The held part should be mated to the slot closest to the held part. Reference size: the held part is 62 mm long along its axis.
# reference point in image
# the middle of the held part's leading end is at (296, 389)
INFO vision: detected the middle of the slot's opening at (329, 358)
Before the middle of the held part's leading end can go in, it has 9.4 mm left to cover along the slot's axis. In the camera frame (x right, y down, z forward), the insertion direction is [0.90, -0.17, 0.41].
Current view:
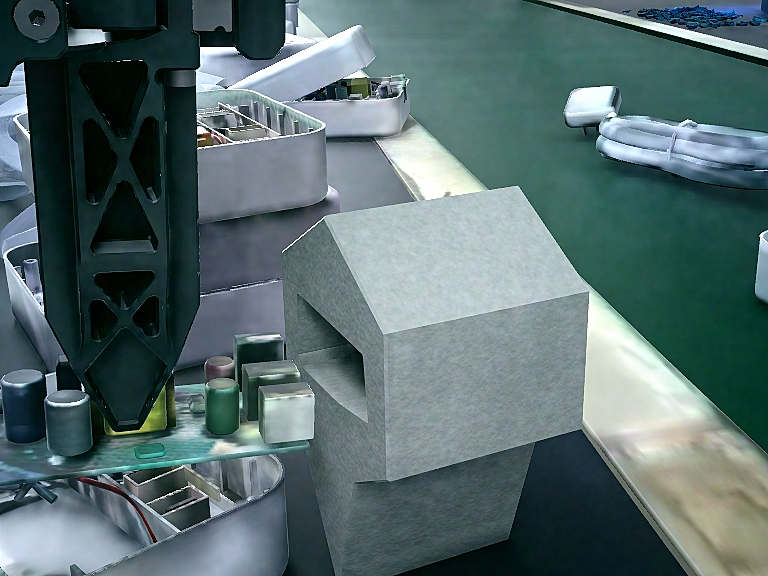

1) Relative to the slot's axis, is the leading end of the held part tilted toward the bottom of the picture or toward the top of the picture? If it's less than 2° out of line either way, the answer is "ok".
down
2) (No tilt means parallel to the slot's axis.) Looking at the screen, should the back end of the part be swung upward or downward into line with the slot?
downward
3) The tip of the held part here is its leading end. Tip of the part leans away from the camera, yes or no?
No
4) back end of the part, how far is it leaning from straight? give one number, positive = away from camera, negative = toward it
+6°
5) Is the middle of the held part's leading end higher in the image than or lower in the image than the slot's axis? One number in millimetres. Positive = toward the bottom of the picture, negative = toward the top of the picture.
+5.1
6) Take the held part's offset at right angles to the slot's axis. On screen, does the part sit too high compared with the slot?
No
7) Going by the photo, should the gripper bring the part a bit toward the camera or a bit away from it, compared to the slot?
A bit away from the camera, 1.4 mm.
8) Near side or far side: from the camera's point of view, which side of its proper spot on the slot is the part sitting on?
Near side
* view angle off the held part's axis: 78°
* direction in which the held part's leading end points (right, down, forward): [0.95, -0.07, 0.29]
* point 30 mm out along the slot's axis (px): (198, 386)
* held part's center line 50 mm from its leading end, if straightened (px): (60, 442)
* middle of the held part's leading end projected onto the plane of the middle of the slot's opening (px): (336, 380)
